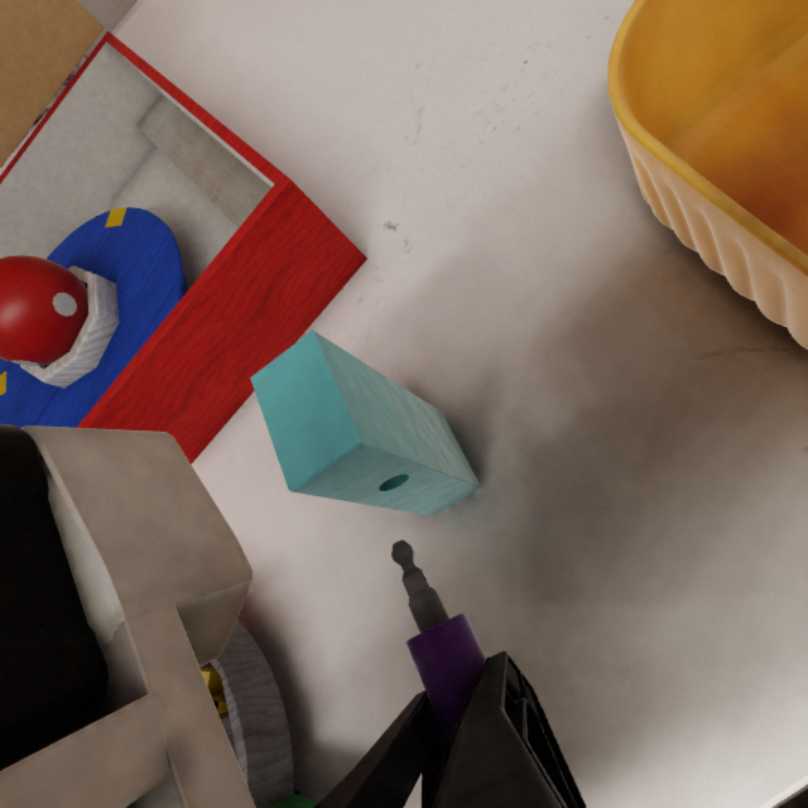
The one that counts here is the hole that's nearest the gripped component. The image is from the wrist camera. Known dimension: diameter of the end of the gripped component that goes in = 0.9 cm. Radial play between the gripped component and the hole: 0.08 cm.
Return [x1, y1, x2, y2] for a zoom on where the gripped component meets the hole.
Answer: [270, 440, 490, 660]
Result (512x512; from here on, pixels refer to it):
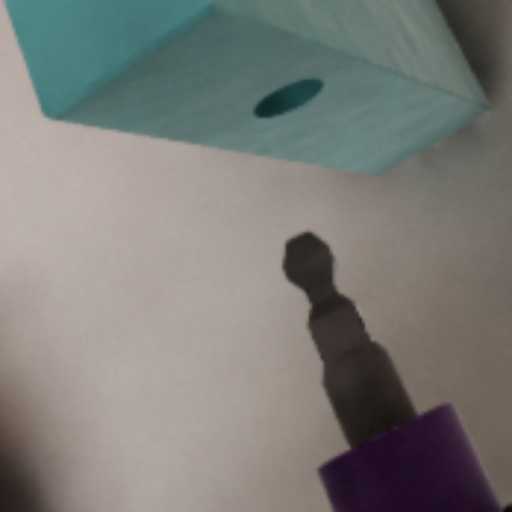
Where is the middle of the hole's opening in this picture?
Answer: (288, 98)
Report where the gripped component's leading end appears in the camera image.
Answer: (298, 236)
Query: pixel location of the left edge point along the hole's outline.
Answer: (253, 114)
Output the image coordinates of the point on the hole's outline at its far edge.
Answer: (293, 109)
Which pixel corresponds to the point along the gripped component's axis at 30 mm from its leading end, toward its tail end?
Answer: (403, 475)
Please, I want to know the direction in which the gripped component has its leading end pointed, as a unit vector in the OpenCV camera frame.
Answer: [-0.41, -0.82, 0.39]
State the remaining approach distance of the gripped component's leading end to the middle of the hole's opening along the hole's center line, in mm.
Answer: 20.2 mm
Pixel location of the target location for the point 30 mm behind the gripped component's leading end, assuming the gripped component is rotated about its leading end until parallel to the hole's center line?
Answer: (400, 476)
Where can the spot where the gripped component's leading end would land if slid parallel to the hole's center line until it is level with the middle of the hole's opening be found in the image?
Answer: (239, 98)
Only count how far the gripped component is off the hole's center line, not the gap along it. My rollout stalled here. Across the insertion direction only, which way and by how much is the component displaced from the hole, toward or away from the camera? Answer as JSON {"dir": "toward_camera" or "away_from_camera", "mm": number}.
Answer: {"dir": "toward_camera", "mm": 8.4}
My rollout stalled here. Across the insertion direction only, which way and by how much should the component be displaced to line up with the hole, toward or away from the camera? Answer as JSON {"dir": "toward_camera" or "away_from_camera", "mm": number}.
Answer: {"dir": "away_from_camera", "mm": 8.4}
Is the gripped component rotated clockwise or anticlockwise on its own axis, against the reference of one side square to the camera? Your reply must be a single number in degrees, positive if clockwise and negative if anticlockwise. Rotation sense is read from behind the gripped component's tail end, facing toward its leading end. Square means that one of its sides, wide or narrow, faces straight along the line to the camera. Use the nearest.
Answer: -3
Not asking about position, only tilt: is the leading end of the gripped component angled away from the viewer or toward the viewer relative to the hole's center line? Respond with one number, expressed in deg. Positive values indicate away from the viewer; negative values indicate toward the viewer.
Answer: -3
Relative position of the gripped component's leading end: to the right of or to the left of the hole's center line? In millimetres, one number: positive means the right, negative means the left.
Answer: -6.2
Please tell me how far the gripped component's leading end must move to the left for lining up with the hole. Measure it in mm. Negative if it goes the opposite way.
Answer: -6.2
